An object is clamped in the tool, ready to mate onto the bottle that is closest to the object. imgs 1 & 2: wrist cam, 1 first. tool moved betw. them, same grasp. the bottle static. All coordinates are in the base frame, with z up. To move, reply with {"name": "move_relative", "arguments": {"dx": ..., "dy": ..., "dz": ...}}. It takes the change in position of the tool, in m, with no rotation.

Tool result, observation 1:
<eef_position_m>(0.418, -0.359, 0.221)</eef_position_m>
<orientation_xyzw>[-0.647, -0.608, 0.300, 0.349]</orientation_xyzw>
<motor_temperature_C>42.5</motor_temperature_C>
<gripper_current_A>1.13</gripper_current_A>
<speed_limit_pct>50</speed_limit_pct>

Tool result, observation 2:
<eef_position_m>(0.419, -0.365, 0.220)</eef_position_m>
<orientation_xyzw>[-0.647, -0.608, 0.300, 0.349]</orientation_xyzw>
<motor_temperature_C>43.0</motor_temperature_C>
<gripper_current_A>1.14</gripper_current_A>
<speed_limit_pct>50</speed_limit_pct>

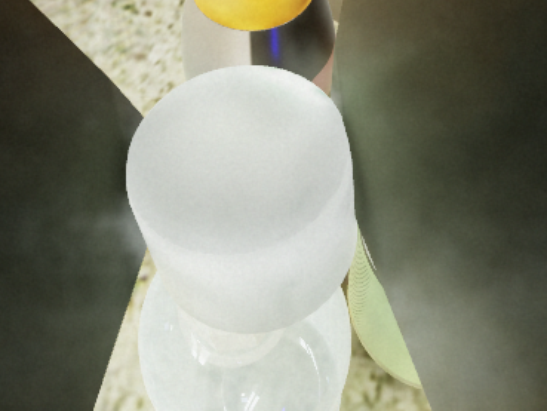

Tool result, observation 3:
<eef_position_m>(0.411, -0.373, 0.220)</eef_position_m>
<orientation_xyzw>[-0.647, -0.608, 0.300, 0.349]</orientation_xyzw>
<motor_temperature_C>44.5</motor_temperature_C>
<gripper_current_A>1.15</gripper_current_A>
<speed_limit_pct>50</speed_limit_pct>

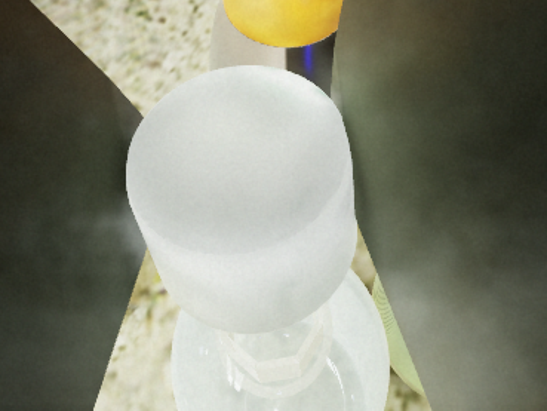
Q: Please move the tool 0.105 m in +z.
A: {"name": "move_relative", "arguments": {"dx": 0.000, "dy": 0.000, "dz": 0.105}}
